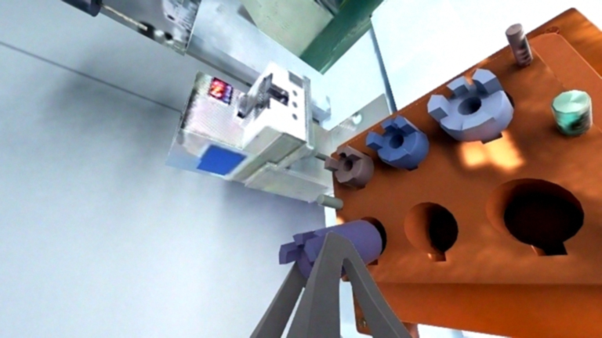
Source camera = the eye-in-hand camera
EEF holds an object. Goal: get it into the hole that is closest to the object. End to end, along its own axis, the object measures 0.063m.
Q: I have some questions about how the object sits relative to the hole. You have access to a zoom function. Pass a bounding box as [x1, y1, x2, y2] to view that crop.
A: [270, 160, 420, 310]
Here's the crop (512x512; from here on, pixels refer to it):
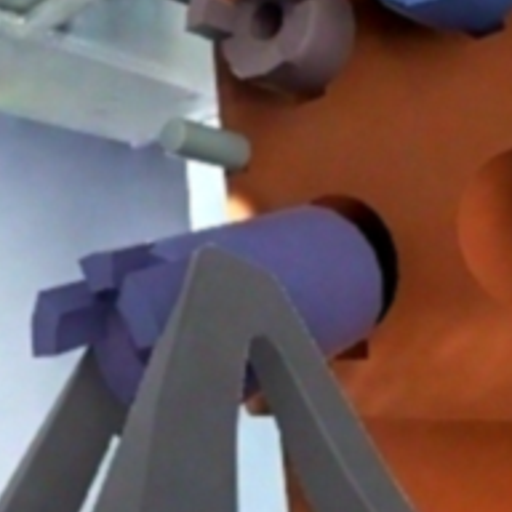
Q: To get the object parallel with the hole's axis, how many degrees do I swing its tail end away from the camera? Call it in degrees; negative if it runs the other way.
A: 7
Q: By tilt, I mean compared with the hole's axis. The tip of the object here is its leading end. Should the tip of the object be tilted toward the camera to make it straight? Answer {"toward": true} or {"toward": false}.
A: {"toward": true}
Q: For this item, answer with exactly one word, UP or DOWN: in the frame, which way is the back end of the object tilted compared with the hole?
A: DOWN
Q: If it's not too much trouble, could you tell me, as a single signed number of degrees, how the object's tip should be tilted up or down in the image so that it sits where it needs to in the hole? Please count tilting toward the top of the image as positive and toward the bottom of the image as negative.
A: -14°
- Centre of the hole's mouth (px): (338, 273)
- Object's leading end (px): (317, 273)
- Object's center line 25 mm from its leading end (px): (245, 300)
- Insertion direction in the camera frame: [0.79, 0.27, 0.55]
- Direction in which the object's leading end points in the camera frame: [0.72, 0.04, 0.69]
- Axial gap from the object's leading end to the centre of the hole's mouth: 7 mm
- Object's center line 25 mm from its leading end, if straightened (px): (233, 262)
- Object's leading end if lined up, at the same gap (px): (317, 271)
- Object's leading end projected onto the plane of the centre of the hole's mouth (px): (338, 276)
